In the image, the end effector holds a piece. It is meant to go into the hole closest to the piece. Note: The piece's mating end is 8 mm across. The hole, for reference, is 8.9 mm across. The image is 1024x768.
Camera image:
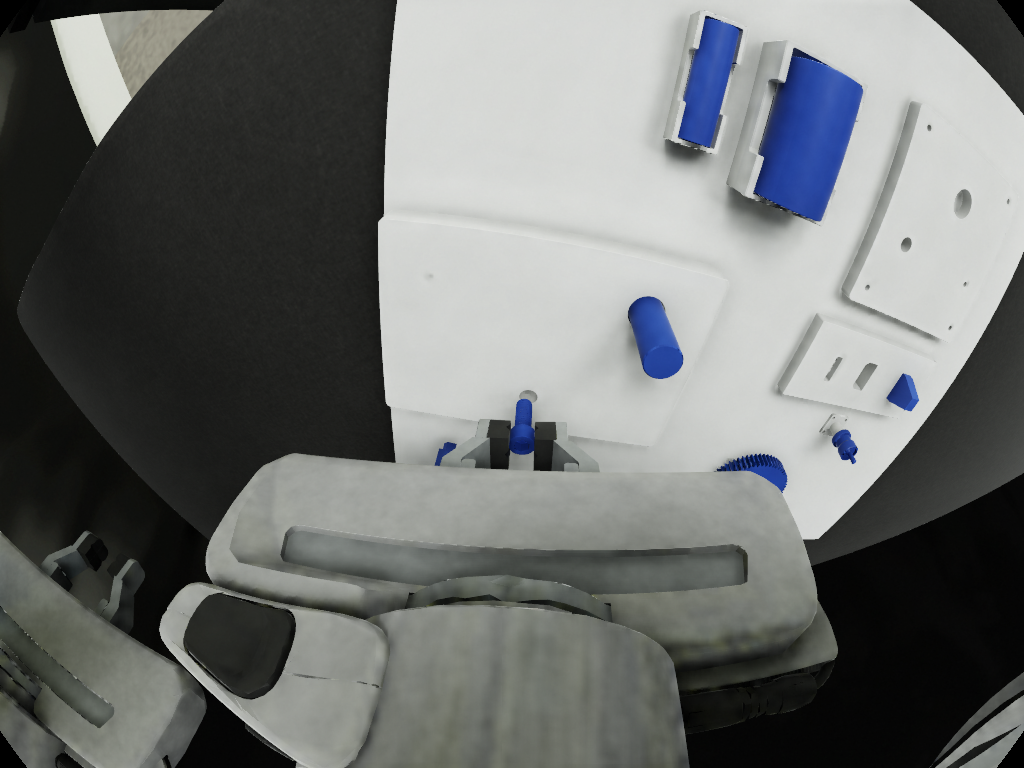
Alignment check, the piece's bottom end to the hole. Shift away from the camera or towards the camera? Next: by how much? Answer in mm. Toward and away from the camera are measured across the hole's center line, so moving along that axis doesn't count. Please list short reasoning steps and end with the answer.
Leading end at [524, 404], hole at [528, 397]
Gap along the axis ≈ 2.8 mm
Pushed straight in, it lands at [524, 401]
Its miss has a component of 4.2 px away from the camera
Scale that way ≈ 1.48 px/mm
Offset = 4.2 / 1.48 = 2.8 mm
So: towards, 2.8 mm
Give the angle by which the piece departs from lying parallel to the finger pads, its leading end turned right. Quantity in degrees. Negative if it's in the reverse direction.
0
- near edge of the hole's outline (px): [528, 390]
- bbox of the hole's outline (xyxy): [519, 390, 537, 403]
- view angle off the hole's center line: 41°
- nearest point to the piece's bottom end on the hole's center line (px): [528, 400]
